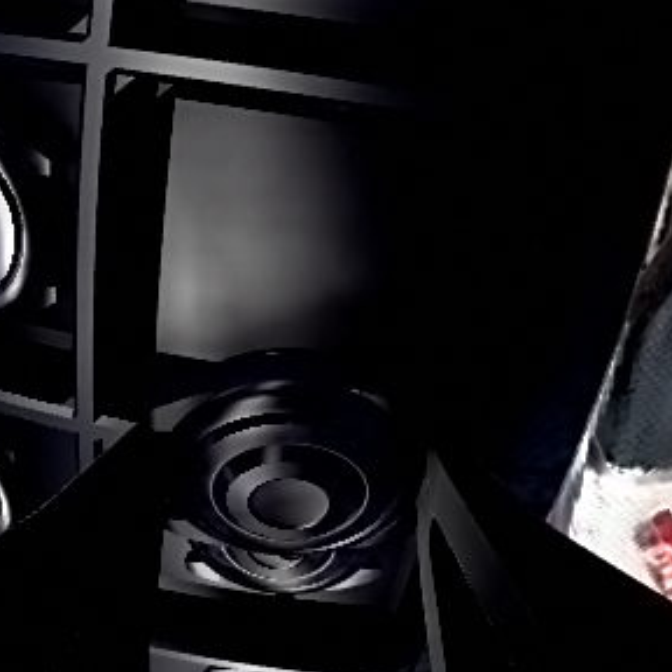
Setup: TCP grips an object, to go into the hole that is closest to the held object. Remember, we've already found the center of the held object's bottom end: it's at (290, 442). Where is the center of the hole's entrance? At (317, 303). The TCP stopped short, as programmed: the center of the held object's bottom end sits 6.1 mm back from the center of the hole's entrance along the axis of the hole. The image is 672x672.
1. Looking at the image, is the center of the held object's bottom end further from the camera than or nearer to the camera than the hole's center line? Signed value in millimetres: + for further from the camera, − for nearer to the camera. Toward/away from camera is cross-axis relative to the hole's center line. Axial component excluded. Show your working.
Leading end at (290, 442), hole at (317, 303)
Gap along the axis ≈ 6.1 mm
Pushed straight in, it lands at (293, 419)
Its miss has a component of 118.2 px further from the camera
Scale that way ≈ 5.46 px/mm
Offset = 118.2 / 5.46 = 21.6 mm
So: 21.6
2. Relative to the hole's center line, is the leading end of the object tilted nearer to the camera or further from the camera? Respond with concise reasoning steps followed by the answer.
If it were straight, the object would be seen about 38° from end-on
It's seen about 46° from end-on
Its tail end leans 46 - 38 = 8° further from the camera, so its leading end points nearer to the camera
So: nearer
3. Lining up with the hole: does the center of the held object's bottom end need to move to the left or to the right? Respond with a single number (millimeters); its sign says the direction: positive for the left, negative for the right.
-1.6
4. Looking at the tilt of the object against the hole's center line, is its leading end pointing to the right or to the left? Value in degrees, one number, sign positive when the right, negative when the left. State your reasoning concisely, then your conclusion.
Leading end at (290, 442)
10 mm back along its center line: (290, 490)
If it were straight, that would be at (285, 483)
The difference has a component of 5.4 px to the right
At about 7.04 px/mm, that's 5.4 / 7.04 = 0.8 mm
Its tail end leans asin(0.8 / 10) = 5° that way, so its leading end points to the left
So: -5
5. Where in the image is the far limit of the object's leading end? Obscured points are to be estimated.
(281, 519)
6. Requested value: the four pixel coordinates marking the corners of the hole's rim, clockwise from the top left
(107, 69), (586, 142), (488, 480), (95, 422)
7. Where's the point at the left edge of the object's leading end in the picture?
(162, 430)
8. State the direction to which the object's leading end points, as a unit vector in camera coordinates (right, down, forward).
[-0.02, -0.39, 0.92]
